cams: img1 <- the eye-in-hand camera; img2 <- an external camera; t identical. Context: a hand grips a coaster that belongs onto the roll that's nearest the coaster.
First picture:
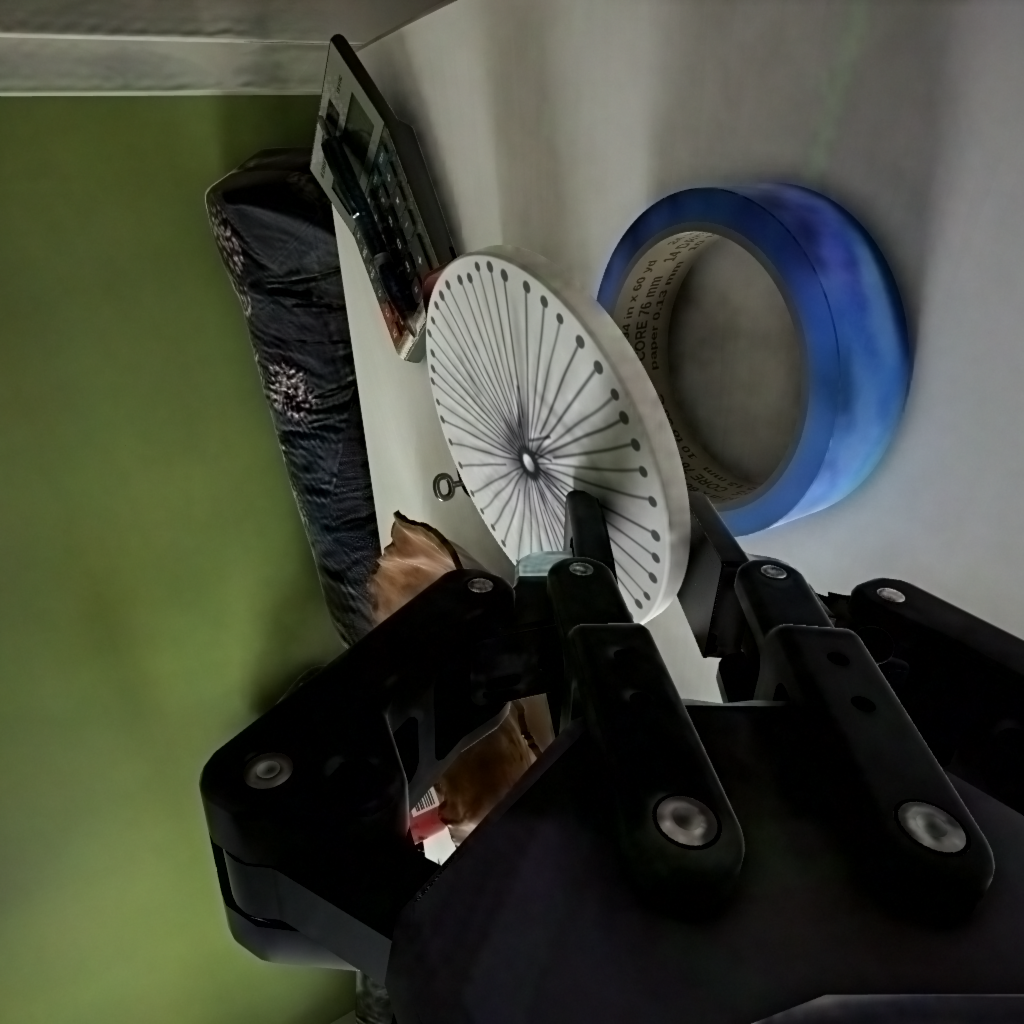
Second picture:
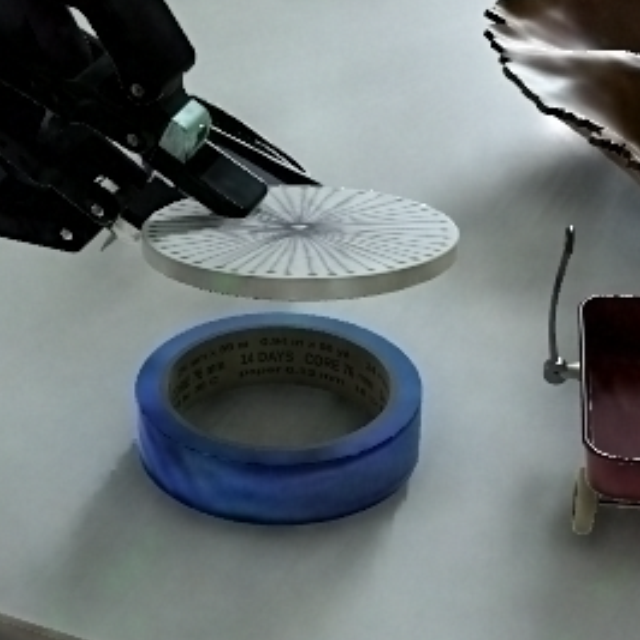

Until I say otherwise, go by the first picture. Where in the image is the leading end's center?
(549, 445)
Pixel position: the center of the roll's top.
(689, 374)
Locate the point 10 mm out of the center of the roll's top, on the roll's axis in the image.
(661, 380)
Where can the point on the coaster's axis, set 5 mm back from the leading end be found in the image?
(534, 452)
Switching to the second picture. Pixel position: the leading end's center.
(298, 250)
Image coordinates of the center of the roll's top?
(278, 383)
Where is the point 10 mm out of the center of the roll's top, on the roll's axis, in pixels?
(278, 358)
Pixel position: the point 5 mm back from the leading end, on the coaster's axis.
(299, 236)
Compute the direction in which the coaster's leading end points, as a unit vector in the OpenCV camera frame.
[0.01, 0.92, 0.40]
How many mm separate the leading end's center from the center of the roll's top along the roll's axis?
45.2 mm
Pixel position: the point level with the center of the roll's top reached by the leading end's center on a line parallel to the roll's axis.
(297, 367)
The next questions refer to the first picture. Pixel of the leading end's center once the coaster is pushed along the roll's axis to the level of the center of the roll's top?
(681, 412)
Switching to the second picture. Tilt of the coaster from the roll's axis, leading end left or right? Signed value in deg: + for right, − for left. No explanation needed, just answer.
0
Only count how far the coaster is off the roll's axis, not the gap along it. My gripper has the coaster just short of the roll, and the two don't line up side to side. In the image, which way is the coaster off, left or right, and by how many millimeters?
Right, 6.5 mm
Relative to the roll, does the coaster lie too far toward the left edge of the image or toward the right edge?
It lies too far toward the right edge.
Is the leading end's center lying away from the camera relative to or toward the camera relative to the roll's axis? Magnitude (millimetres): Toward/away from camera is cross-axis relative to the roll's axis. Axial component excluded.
Away, 10.0 mm
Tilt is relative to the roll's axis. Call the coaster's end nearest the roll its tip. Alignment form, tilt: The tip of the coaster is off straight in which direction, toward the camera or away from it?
The tip is off straight by 10° toward the camera.
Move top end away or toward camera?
toward
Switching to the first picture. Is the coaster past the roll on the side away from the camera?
Yes
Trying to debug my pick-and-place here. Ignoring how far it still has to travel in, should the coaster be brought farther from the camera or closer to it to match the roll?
Closer
